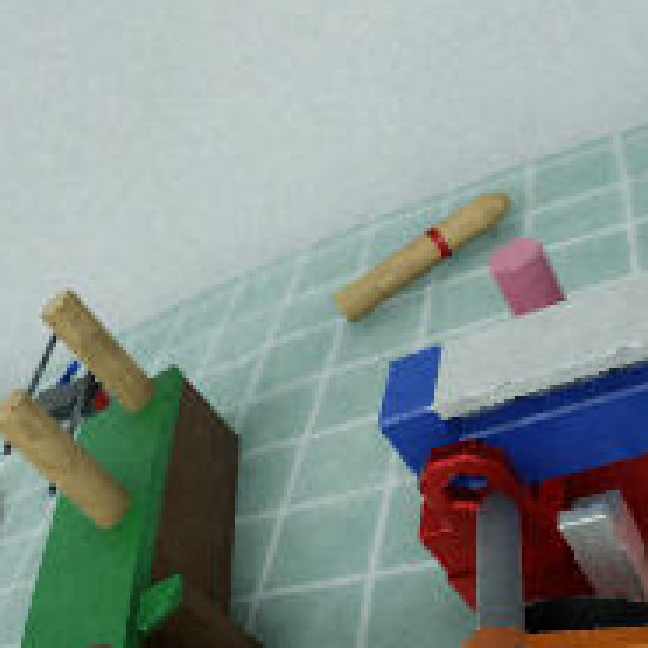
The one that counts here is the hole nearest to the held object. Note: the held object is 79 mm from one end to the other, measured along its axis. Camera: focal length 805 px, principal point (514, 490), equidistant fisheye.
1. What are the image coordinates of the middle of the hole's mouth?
(468, 492)
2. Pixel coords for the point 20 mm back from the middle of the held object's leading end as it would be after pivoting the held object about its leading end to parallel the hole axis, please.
(492, 583)
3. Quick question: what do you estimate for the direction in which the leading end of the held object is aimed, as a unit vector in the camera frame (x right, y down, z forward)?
[-0.03, -0.66, 0.75]
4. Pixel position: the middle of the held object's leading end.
(497, 499)
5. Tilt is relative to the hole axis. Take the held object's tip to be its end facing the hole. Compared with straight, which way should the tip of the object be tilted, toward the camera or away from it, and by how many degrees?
Toward the camera, 8°
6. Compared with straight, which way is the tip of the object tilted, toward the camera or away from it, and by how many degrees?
Away from the camera, 8°
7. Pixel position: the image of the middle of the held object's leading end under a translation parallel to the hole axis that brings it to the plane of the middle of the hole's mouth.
(498, 493)
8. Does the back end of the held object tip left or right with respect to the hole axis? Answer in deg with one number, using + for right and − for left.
3
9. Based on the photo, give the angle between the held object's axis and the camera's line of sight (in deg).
42
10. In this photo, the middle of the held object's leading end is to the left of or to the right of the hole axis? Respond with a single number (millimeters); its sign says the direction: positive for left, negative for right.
-6
